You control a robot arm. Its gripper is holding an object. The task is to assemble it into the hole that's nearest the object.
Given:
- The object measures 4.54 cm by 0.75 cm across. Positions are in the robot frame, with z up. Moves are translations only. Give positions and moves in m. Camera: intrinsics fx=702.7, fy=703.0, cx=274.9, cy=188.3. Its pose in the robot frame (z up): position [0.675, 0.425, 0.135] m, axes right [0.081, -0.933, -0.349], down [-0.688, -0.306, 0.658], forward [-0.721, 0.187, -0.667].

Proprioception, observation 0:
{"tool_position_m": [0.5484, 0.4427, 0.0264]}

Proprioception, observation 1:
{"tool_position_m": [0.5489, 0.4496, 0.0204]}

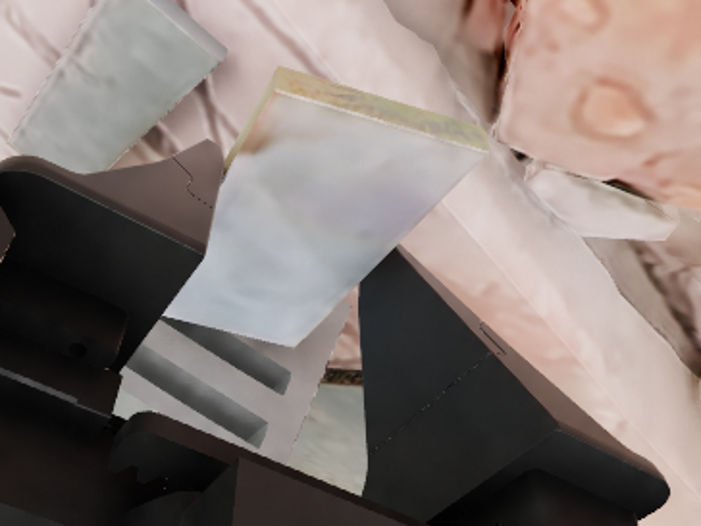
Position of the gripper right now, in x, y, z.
[0.5489, 0.4496, 0.0204]
